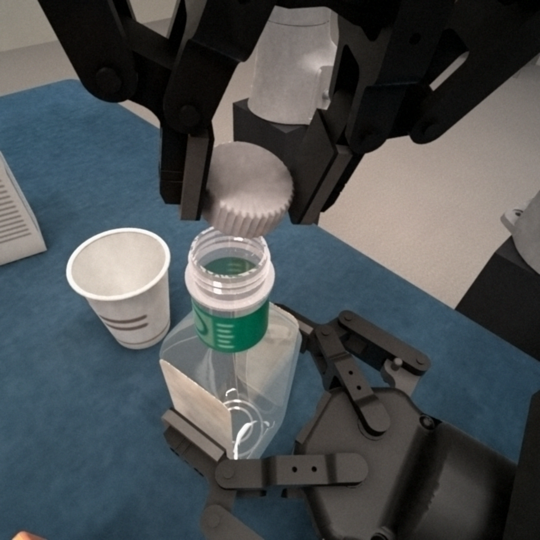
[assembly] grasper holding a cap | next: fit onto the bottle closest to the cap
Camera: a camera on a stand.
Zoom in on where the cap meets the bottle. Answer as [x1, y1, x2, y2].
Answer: [150, 120, 340, 310]
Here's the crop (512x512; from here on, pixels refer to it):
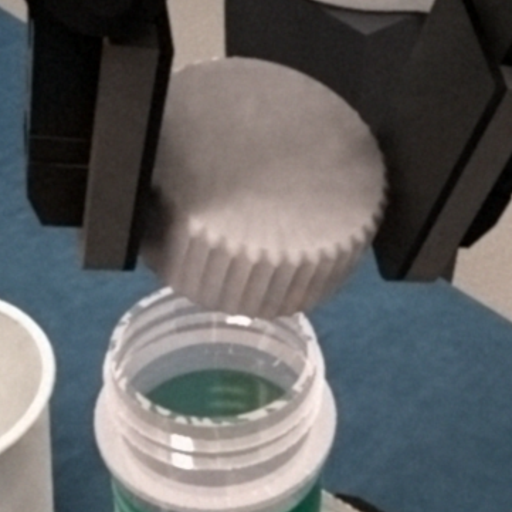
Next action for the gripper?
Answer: Swing the cap's rear end 13.1° left and 13.8° farther from the camera, pivoting on its leading end. Move the cap 5 mm left and 14 mm closer to the camera. Then push it straight on.
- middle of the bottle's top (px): (214, 347)
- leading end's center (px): (243, 214)
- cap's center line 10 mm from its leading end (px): (259, 169)
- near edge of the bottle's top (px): (214, 426)
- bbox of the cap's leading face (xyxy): [115, 118, 361, 321]
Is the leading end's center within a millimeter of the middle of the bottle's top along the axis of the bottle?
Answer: no
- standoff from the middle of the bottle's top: 13 mm
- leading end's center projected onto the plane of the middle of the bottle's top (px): (243, 283)
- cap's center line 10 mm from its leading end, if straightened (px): (242, 156)
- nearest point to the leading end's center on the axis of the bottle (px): (211, 278)
